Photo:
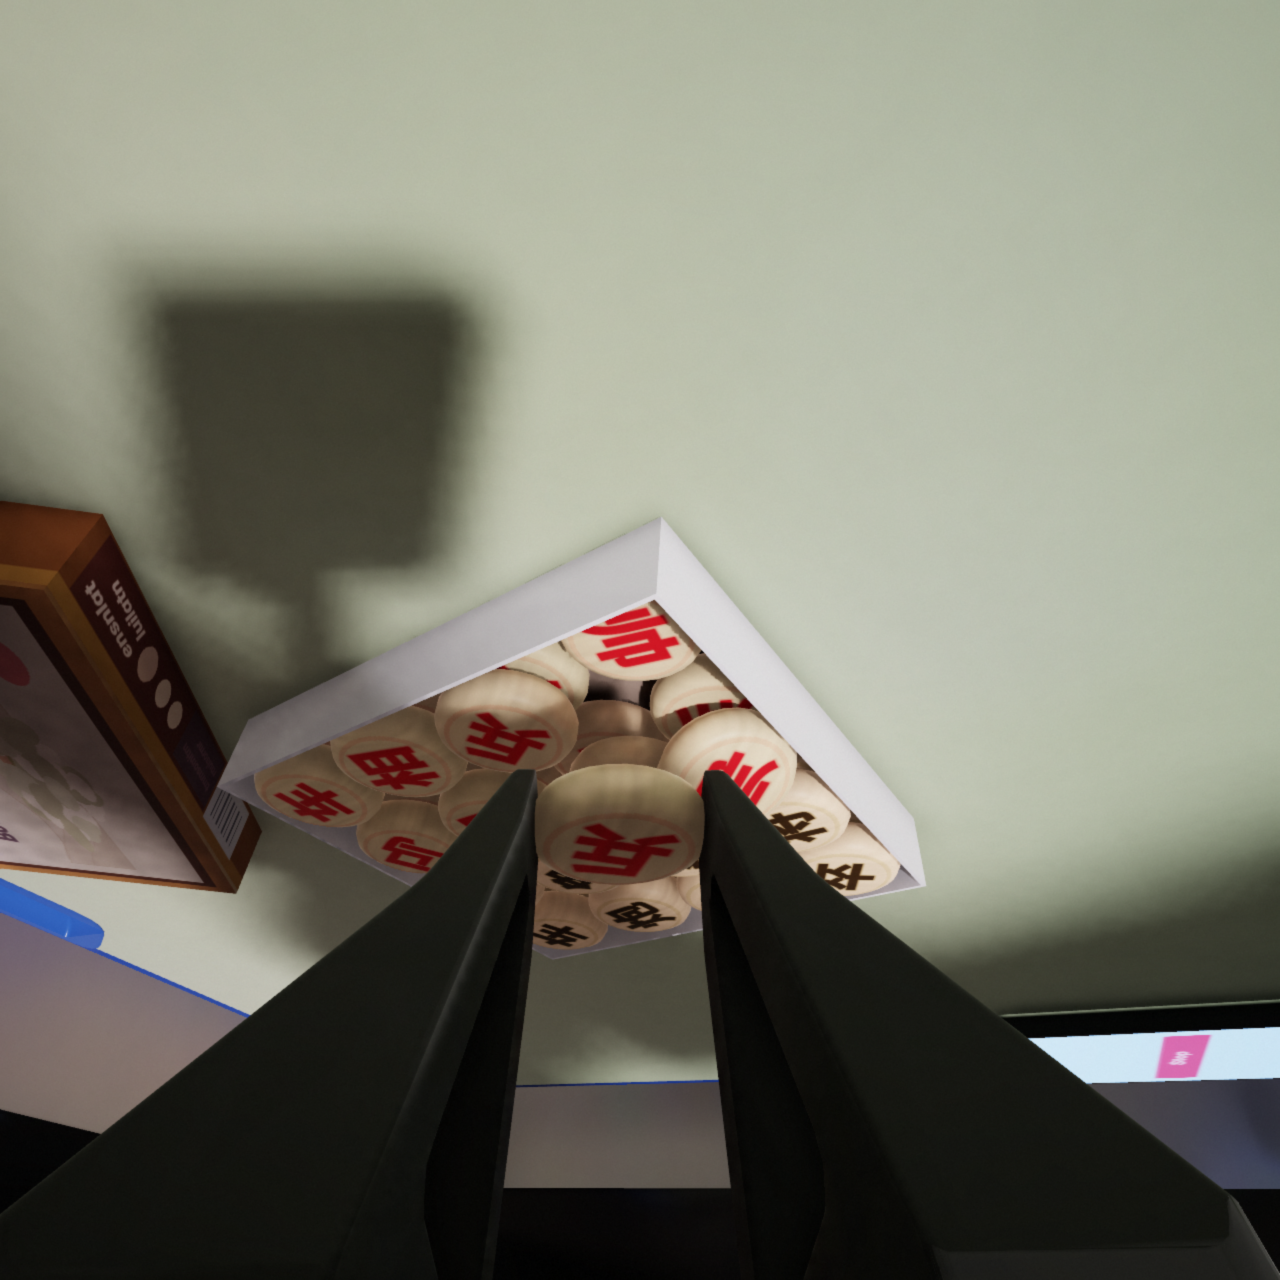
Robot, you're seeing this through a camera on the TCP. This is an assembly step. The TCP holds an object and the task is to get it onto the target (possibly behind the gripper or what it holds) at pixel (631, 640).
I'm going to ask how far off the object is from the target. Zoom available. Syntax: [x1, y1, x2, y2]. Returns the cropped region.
[410, 490, 880, 960]
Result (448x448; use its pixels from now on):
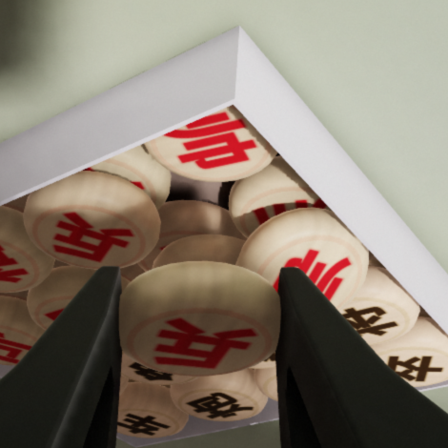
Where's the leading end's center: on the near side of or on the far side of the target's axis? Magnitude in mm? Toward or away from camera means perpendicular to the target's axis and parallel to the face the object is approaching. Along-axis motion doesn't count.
4.3 mm to the far side
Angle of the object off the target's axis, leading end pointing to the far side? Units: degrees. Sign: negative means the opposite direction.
1
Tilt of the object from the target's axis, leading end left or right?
left
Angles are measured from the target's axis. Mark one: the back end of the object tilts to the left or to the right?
right
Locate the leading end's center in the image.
[199, 298]
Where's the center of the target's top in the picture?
[210, 143]
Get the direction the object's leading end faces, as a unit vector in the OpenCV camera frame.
[-0.02, -0.74, 0.67]
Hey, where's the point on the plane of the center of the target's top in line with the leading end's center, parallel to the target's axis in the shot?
[211, 158]
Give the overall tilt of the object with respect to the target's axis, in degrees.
4
